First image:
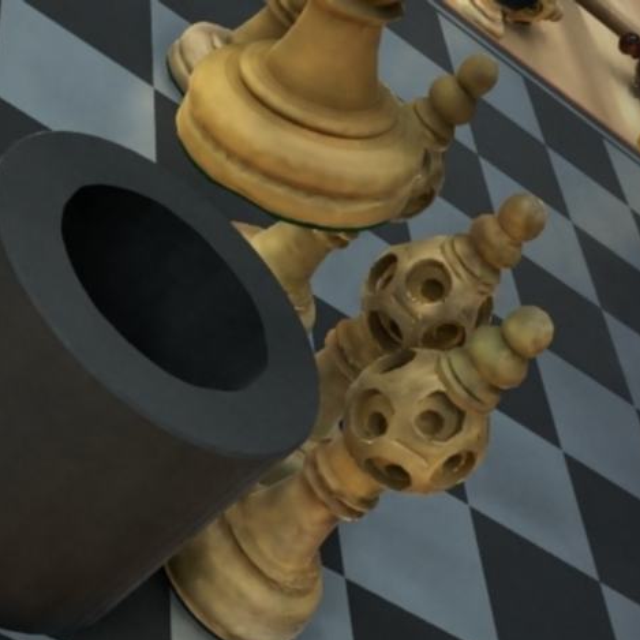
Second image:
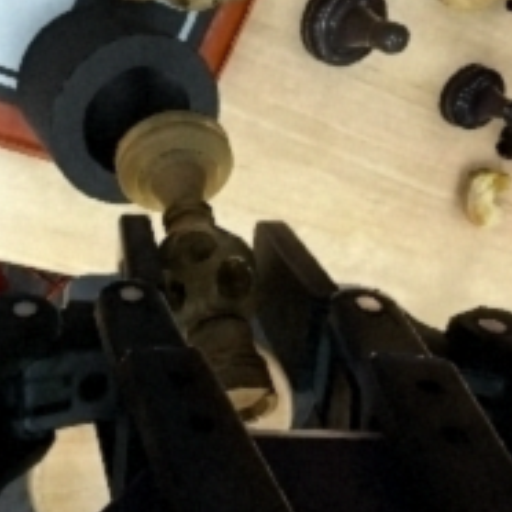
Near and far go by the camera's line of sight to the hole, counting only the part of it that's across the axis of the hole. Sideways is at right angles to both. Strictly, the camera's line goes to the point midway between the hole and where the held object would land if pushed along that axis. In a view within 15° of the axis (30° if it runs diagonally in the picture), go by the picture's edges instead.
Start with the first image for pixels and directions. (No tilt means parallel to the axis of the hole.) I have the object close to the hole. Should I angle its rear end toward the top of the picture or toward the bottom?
Bottom
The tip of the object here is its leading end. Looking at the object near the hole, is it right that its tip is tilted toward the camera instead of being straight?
No
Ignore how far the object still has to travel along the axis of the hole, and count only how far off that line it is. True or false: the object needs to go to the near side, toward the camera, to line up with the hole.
True
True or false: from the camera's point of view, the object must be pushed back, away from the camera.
False
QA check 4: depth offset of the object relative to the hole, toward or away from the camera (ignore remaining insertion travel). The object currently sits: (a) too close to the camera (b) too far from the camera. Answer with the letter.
b
